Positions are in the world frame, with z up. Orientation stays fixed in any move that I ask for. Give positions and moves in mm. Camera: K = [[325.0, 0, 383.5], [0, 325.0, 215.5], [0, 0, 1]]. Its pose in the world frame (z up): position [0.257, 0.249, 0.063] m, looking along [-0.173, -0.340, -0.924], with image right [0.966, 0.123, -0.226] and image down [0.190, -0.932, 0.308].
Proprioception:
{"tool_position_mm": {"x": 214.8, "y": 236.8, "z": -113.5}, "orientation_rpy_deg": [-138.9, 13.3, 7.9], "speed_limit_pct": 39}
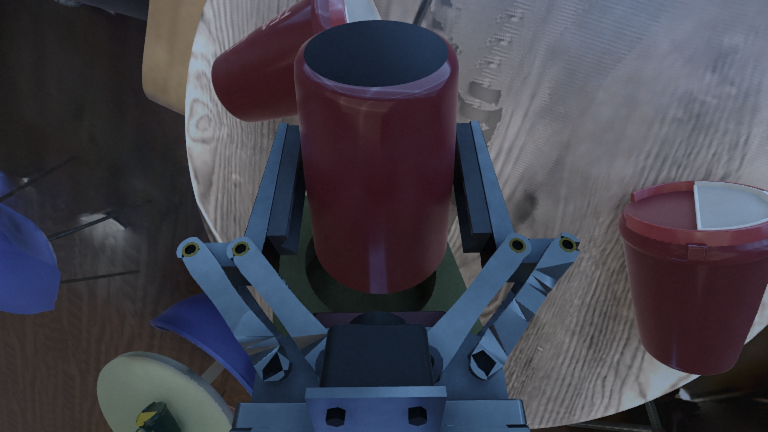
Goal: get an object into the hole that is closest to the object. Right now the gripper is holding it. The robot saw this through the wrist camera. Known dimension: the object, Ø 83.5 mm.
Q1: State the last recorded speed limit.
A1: 39%
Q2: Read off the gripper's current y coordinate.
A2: 236.8
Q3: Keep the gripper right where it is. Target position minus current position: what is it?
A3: {"x": 0.0, "y": 0.0, "z": 0.0}
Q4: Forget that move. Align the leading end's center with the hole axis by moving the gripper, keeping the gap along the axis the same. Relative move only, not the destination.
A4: {"x": 1.6, "y": -3.8, "z": 6.8}
